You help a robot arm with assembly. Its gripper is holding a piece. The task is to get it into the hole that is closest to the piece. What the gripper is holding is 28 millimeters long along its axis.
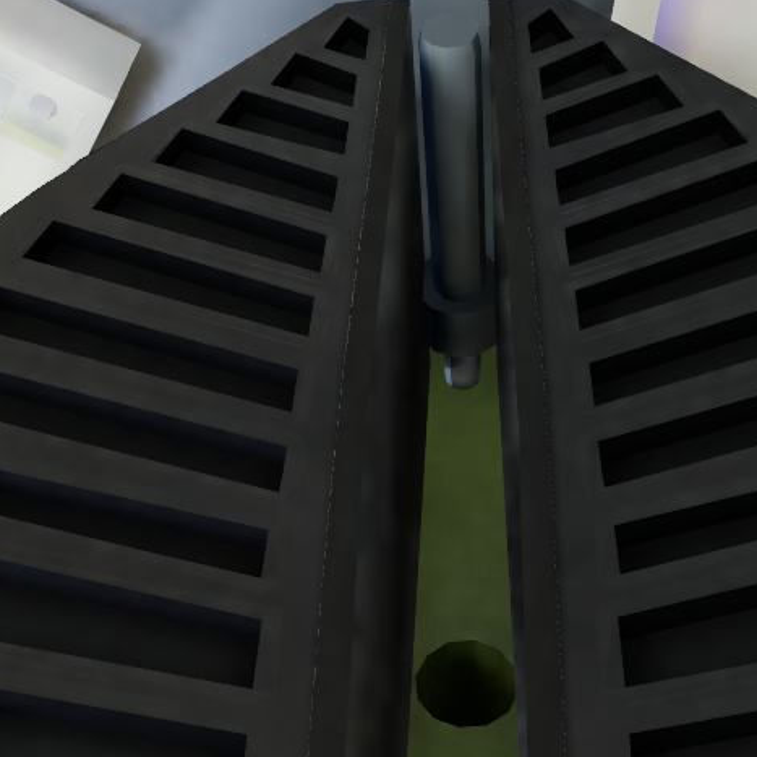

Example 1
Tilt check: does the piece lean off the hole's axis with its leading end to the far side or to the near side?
far side
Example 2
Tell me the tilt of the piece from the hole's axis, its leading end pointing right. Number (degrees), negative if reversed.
1
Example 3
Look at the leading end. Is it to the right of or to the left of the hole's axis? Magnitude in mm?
0.3 mm left
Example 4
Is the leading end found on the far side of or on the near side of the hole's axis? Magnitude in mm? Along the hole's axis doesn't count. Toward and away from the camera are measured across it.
6.5 mm to the far side
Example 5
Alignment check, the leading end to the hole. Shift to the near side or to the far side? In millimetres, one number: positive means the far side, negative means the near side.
-6.5
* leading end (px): (463, 374)
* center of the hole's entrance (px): (466, 682)
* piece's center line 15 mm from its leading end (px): (457, 209)
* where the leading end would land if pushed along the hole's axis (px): (462, 615)
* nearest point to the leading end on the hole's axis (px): (467, 437)
